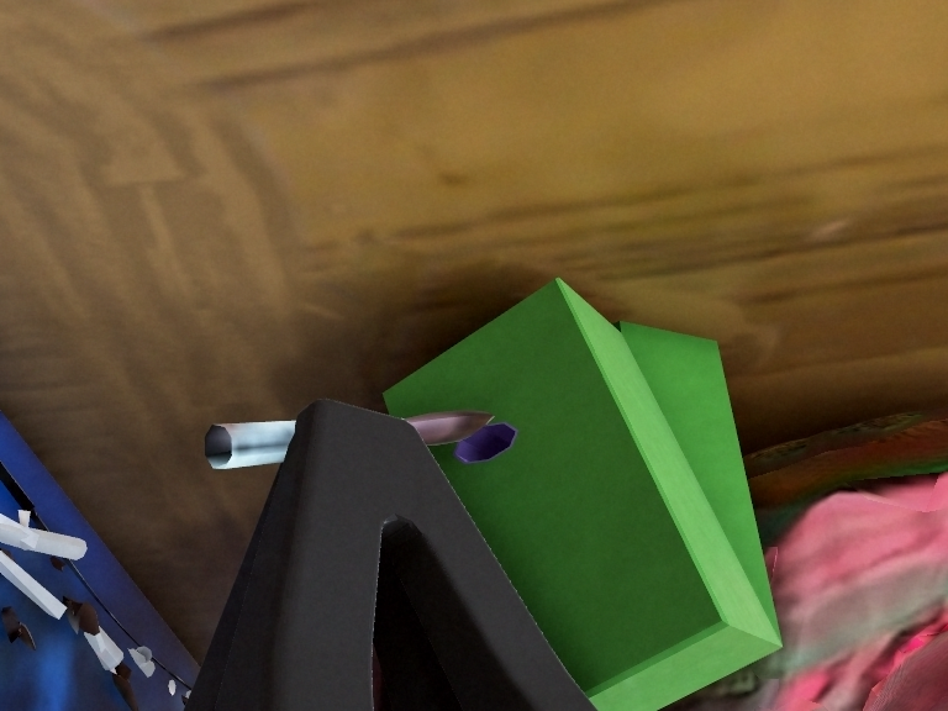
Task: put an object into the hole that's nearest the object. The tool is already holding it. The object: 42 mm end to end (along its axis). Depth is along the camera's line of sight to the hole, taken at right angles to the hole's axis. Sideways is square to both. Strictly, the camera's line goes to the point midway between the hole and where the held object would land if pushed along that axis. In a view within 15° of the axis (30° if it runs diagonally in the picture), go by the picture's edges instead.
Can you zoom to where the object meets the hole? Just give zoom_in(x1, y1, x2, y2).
zoom_in(350, 330, 540, 520)
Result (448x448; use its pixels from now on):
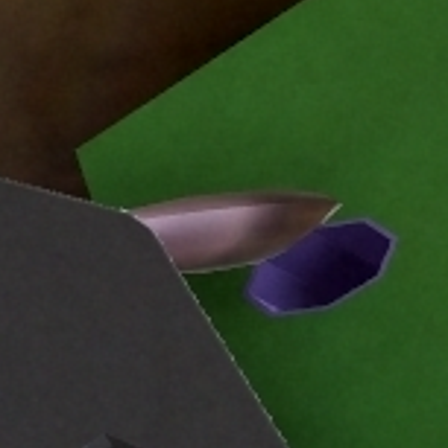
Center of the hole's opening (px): (319, 267)
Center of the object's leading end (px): (309, 227)
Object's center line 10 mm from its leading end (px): (188, 236)
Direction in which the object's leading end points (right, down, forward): [0.64, 0.00, 0.77]
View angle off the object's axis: 40°
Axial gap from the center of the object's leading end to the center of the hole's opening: 3 mm
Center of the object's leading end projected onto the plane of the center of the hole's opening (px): (332, 239)
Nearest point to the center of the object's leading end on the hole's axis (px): (296, 255)
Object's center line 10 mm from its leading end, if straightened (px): (214, 174)
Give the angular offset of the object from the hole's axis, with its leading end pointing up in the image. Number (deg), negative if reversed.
21
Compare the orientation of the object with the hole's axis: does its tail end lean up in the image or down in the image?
Down
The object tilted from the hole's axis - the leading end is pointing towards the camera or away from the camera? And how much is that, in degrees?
0°
